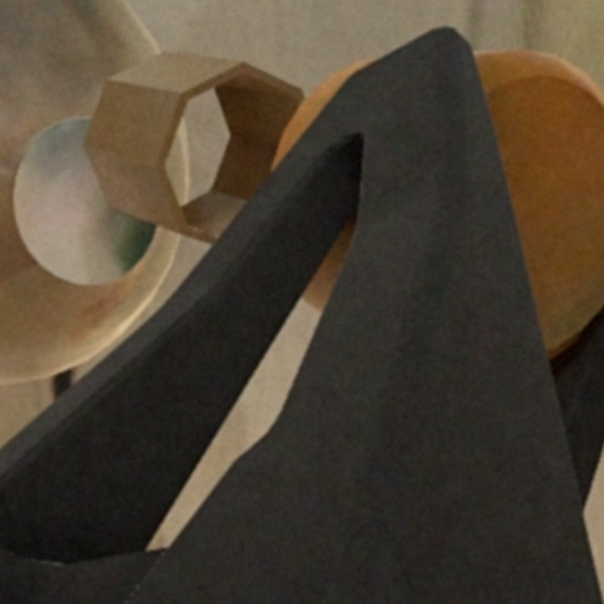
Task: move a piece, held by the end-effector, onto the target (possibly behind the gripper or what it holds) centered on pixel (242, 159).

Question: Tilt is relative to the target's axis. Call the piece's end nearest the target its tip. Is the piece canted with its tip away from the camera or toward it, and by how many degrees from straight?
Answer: Tip away from the camera, 4°

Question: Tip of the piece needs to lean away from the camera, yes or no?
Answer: No

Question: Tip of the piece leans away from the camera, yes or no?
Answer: Yes

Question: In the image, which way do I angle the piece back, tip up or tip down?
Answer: Tip up

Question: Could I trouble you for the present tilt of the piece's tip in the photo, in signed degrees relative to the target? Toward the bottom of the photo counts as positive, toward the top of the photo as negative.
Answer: +2°

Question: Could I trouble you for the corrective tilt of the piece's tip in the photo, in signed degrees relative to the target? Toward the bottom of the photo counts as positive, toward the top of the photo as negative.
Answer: -2°
